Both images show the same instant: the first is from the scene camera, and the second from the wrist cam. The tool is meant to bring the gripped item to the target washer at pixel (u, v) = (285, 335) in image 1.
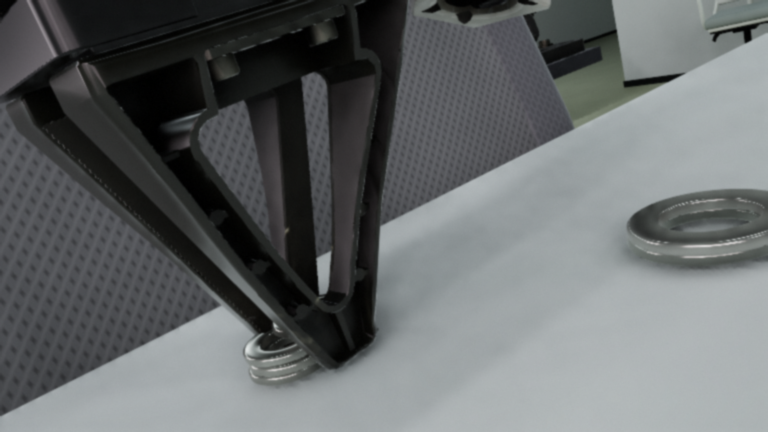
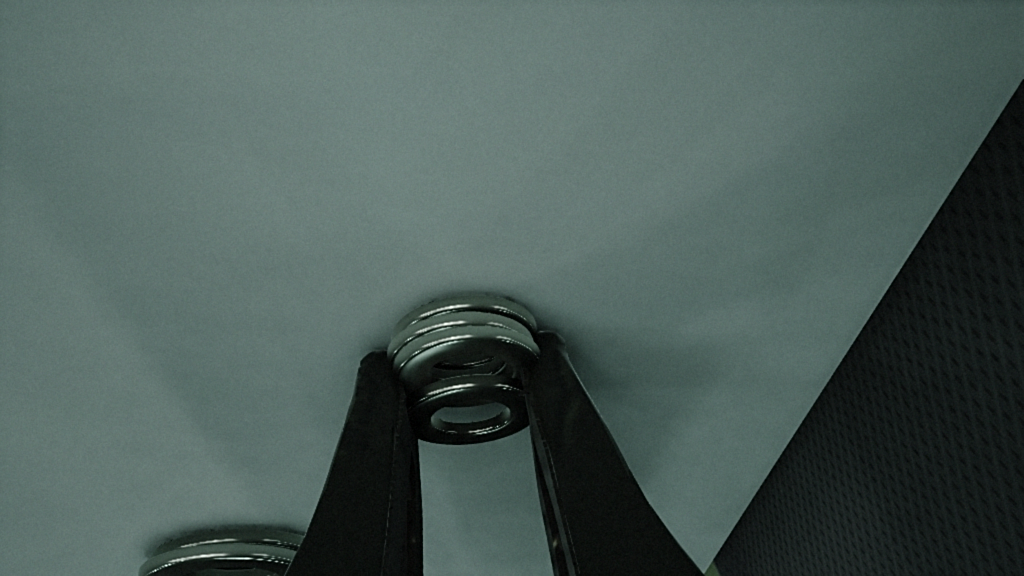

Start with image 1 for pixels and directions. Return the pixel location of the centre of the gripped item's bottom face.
(315, 318)
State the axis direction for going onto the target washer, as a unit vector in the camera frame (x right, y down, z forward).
[0.26, 0.93, 0.25]
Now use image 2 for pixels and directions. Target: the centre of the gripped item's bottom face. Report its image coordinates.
(469, 405)
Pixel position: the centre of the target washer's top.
(468, 376)
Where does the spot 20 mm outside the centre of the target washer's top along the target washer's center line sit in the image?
(482, 527)
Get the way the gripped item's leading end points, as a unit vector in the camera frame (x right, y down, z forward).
[-0.11, -0.84, 0.53]
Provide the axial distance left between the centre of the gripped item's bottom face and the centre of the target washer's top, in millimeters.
0 mm
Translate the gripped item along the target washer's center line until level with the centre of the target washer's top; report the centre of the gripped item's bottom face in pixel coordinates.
(469, 403)
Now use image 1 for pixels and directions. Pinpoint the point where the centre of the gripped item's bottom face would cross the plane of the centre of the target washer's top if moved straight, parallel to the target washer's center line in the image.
(315, 319)
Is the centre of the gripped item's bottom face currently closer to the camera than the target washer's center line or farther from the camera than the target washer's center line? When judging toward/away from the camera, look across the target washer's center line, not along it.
farther
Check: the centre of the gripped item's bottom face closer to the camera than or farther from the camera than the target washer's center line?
farther
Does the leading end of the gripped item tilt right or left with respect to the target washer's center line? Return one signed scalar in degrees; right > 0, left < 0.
-1
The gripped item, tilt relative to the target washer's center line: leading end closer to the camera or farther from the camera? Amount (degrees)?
closer, 1°
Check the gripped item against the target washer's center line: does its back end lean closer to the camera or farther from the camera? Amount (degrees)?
farther, 1°
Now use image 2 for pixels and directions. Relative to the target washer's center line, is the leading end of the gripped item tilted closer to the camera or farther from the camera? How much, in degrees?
closer, 1°
